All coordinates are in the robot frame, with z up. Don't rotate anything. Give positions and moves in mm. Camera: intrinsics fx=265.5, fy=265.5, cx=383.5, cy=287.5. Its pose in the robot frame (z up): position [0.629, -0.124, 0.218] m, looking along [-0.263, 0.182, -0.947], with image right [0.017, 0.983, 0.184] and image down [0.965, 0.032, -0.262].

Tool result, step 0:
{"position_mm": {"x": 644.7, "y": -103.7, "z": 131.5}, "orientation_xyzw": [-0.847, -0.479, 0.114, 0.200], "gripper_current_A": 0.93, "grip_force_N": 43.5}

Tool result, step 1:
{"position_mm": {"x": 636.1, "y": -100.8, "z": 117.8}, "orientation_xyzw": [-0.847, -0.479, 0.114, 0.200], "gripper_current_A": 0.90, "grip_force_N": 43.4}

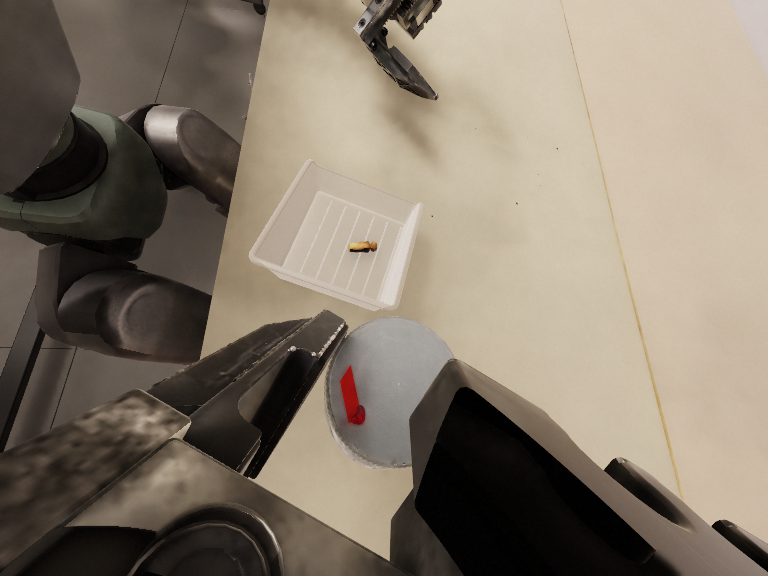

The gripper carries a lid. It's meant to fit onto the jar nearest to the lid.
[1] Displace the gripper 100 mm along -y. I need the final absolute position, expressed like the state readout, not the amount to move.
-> {"x": 636.1, "y": -200.8, "z": 117.8}
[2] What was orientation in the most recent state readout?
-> [-0.847, -0.479, 0.114, 0.200]
